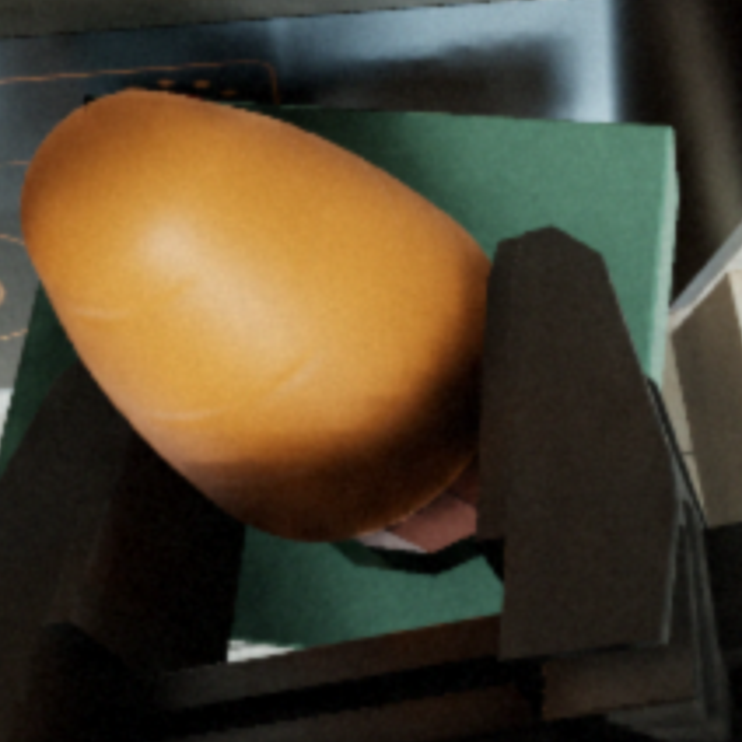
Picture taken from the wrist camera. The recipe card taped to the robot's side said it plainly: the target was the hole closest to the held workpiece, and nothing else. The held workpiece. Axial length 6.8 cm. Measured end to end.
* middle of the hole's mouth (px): (418, 413)
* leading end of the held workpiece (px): (423, 416)
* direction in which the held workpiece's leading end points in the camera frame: [0.31, 0.43, 0.85]
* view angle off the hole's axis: 16 degrees
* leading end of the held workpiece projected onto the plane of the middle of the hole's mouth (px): (429, 420)
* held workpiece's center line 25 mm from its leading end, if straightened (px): (367, 378)
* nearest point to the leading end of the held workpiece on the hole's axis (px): (412, 409)
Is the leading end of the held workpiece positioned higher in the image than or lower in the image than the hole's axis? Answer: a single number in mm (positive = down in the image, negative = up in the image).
1
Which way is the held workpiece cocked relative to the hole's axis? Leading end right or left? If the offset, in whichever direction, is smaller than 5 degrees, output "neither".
right
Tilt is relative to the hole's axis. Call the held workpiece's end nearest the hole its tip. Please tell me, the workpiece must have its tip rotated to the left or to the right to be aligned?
To the left.
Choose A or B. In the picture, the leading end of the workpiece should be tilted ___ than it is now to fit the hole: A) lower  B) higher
B
